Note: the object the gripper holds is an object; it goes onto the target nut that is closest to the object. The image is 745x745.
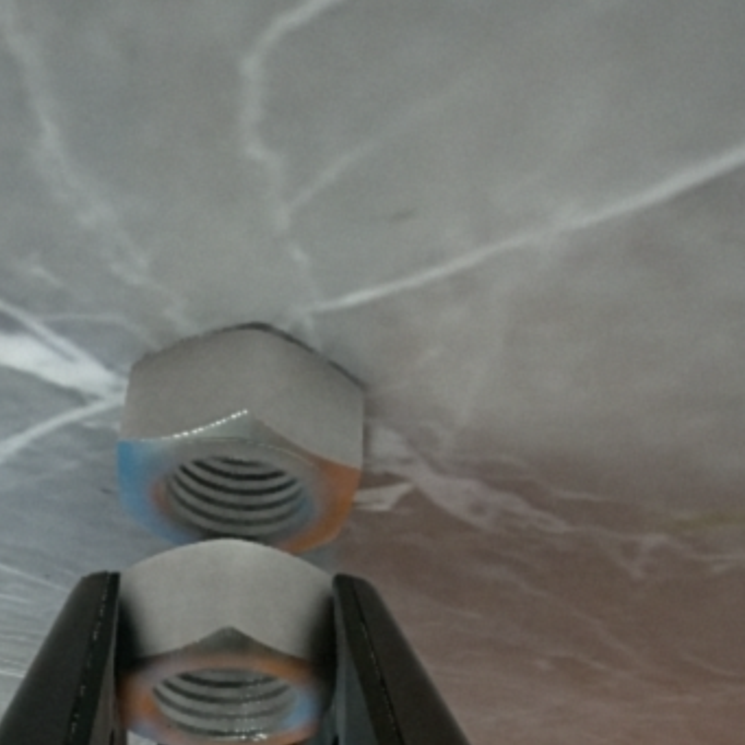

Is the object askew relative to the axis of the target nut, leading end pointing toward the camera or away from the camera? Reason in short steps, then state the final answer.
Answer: If it were straight, the object would be seen about 65° from end-on
It's seen about 56° from end-on
Its back end leans 65 - 56 = 9° toward the camera, so its leading end points away from the camera
Answer: Away

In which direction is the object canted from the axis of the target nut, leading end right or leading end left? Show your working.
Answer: Leading end at [224, 606]
10 mm back along its center line: [224, 689]
If it were straight, that would be at [215, 694]
The difference has a component of 8.2 px right
At about 9.87 px/mm, that's 8.2 / 9.87 = 0.8 mm
Its back end leans asin(0.8 / 10) = 5° that way, so its leading end points left
Answer: Left

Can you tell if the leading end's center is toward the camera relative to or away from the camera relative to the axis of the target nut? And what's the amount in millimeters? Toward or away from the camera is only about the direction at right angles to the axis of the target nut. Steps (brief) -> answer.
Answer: Leading end at [224, 606], target nut at [232, 506]
Gap along the axis ≈ 7.8 mm
Pushed straight on, it lands at [231, 543]
Its miss has a component of 37.5 px away from the camera
Scale that way ≈ 4.82 px/mm
Offset = 37.5 / 4.82 = 7.8 mm
Answer: 7.8 mm away
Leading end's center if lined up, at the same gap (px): [225, 573]
